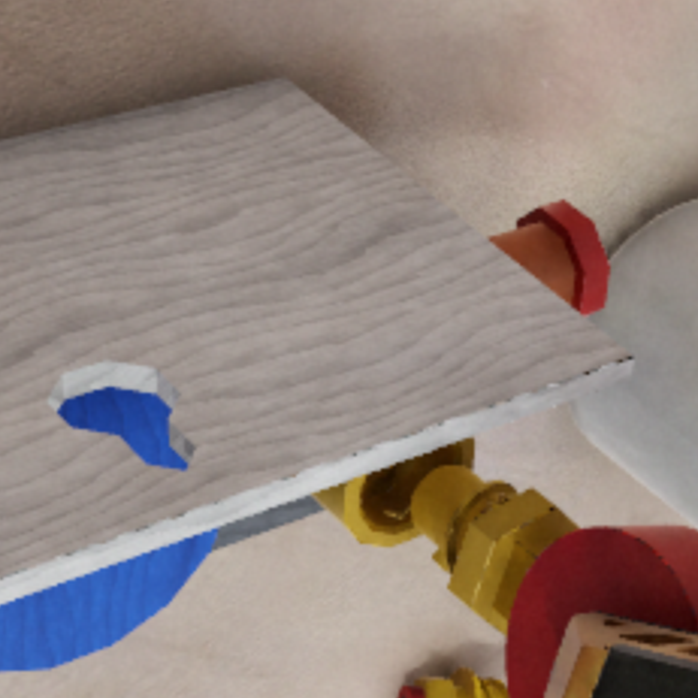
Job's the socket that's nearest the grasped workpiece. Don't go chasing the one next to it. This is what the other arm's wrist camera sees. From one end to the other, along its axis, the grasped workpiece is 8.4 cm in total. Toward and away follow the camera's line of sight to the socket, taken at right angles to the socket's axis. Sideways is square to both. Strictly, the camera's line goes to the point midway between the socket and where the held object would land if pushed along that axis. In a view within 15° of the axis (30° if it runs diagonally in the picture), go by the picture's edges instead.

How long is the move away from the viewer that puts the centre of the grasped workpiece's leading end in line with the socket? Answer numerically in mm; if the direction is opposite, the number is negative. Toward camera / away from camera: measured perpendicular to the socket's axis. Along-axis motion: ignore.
-8

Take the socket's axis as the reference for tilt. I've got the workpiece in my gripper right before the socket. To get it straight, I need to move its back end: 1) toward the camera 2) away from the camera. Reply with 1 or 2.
2

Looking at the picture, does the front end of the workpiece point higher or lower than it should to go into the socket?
lower

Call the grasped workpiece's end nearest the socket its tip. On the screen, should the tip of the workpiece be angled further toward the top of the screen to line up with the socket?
Yes
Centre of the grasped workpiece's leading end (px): [438, 495]
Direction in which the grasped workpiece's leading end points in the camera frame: [-0.65, -0.53, 0.54]
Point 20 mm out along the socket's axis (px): [474, 540]

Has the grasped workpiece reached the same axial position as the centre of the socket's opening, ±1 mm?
Yes
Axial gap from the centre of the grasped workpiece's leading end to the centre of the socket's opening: 1 mm
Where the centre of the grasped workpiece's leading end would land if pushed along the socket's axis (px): [436, 493]
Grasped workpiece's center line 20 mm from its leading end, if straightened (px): [501, 553]
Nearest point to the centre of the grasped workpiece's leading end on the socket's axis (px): [414, 484]
